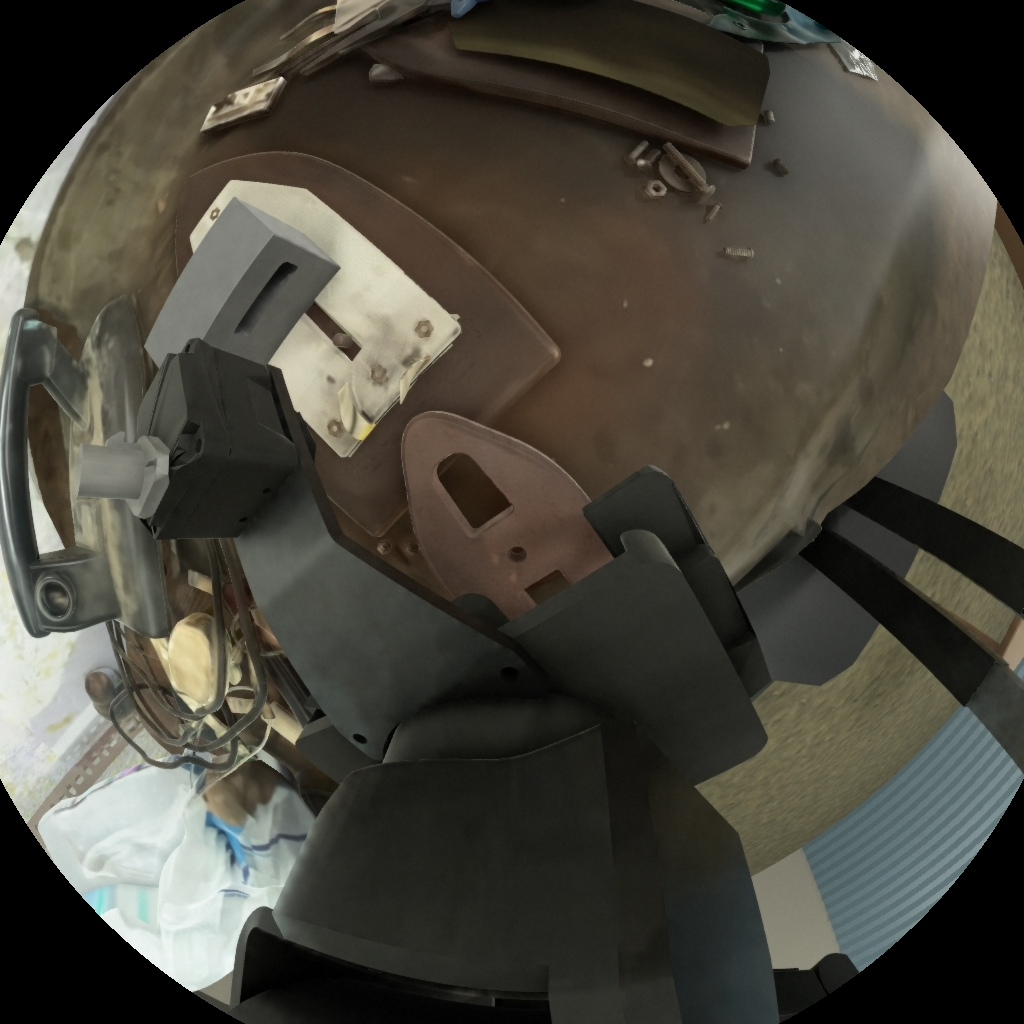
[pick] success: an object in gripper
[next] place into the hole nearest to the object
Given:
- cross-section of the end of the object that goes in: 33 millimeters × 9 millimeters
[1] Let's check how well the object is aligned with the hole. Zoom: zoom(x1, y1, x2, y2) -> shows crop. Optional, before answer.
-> zoom(90, 120, 670, 700)
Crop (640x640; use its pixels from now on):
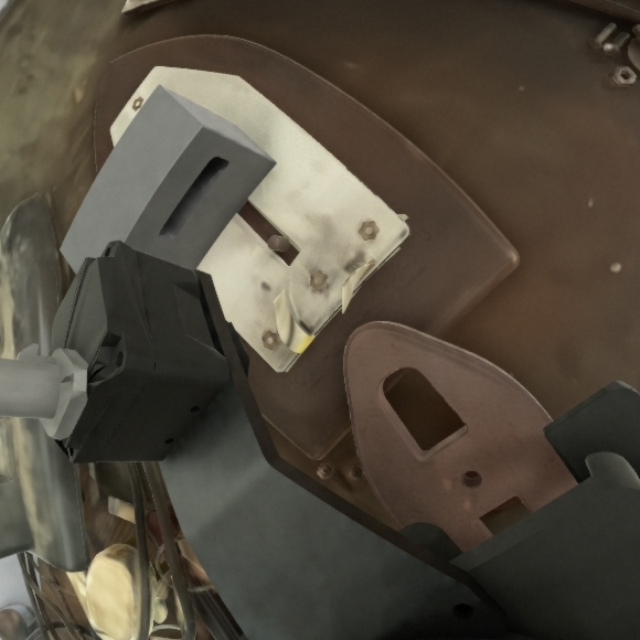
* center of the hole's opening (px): (192, 198)
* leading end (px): (357, 328)
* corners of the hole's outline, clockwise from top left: (214, 155), (230, 161), (174, 238), (156, 237)
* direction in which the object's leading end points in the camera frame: [-0.58, -0.77, -0.26]
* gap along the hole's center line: 74 mm
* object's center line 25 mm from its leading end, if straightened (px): (407, 378)
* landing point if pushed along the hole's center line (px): (229, 198)

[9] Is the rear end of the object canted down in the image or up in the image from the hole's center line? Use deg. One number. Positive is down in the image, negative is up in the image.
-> 7.4

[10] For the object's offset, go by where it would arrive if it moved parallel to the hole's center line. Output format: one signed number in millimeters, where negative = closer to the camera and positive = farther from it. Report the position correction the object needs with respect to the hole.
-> -19

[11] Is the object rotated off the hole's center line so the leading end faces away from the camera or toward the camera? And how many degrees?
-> 4.0° toward
